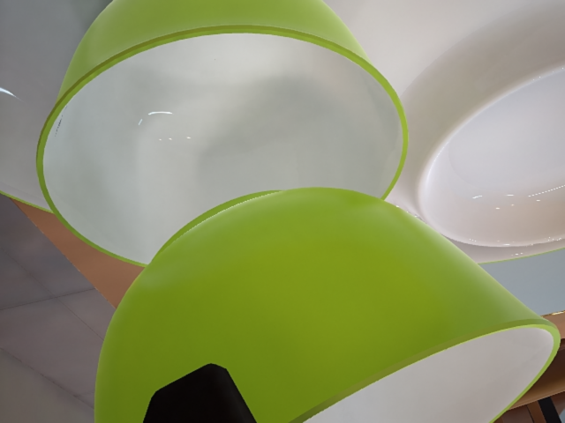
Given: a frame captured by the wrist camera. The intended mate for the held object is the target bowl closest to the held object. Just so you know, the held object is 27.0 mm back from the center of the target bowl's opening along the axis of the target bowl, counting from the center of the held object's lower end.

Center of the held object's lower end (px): [240, 264]
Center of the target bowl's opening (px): [231, 180]
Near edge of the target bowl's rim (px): [212, 34]
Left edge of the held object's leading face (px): [141, 305]
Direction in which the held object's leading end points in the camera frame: [-0.44, -0.69, 0.57]
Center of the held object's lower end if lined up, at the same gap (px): [241, 252]
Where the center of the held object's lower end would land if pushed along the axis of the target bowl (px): [230, 193]
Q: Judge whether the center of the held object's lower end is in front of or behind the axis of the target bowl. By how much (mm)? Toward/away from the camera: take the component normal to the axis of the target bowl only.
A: Behind, 6.9 mm
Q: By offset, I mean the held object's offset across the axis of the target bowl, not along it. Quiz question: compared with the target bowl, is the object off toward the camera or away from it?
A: Away from it
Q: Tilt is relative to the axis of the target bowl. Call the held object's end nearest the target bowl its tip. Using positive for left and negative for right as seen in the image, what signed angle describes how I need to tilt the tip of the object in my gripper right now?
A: -17°
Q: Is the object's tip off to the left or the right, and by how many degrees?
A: The left, 17°
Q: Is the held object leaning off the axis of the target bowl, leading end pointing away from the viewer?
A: Yes
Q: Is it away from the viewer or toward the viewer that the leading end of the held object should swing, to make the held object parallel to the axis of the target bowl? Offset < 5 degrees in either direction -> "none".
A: none
